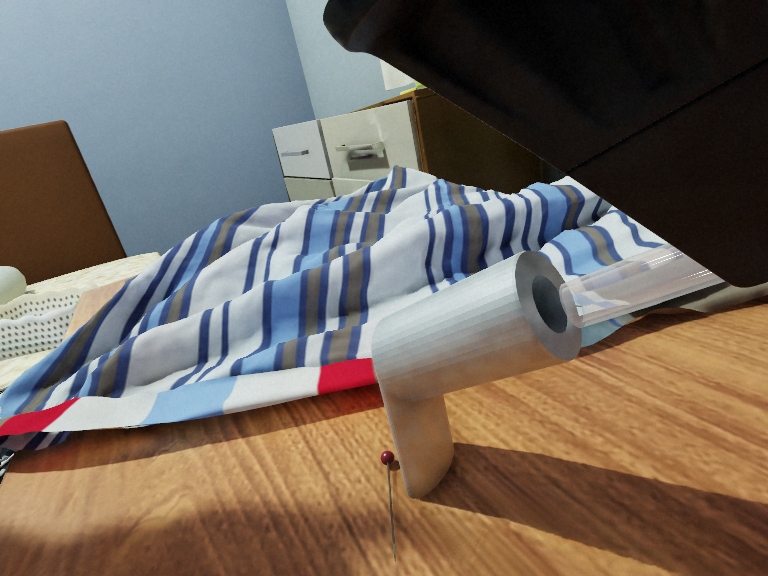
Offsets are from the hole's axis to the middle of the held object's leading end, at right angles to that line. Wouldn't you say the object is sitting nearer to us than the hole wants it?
No
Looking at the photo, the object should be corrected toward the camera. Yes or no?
Yes
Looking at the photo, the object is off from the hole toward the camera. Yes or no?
No
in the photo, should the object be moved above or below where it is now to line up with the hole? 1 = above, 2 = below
1
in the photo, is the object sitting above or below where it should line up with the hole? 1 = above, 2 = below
2
